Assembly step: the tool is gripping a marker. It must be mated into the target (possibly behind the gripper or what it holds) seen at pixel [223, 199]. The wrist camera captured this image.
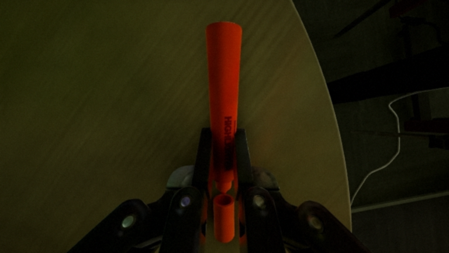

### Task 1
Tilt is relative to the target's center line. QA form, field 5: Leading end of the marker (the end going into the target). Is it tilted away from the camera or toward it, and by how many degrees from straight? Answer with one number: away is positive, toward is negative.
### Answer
15.1°

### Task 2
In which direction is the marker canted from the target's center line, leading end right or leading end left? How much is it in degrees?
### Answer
Left, 1.0°
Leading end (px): [223, 194]
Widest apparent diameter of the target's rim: 16 px
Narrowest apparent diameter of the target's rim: 10 px
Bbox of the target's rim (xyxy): [215, 195, 231, 205]
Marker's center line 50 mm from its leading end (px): [223, 133]
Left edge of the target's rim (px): [215, 200]
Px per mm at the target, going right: 1.3
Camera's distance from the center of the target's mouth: 11.4 cm
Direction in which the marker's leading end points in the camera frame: [0.00, 0.95, 0.32]
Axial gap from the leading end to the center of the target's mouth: 4.0 mm
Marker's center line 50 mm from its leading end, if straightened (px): [222, 129]
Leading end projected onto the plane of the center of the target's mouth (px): [223, 199]
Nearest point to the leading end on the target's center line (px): [223, 194]
